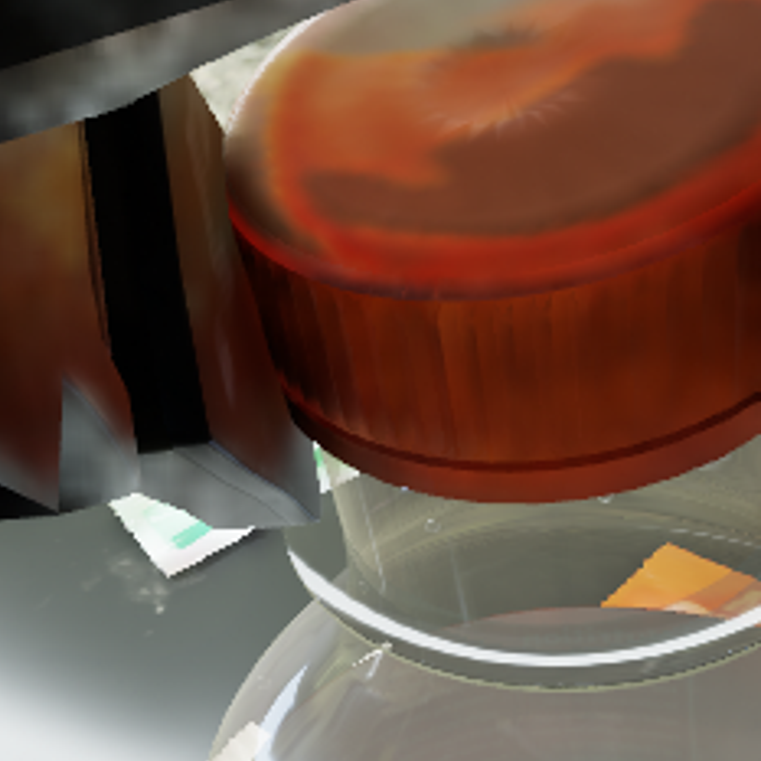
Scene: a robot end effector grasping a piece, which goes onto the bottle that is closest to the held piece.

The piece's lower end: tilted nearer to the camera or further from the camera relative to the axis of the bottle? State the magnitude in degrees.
Further, 7°
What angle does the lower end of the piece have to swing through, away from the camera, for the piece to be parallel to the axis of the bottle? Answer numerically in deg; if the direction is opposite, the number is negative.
-7
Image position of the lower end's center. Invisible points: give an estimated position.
(526, 302)
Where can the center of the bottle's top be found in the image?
(543, 473)
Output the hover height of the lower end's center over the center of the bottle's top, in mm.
14.8 mm
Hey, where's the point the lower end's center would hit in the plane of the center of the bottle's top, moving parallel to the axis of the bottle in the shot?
(551, 471)
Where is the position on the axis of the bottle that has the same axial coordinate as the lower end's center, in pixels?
(516, 305)
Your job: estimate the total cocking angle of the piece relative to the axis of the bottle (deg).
7°
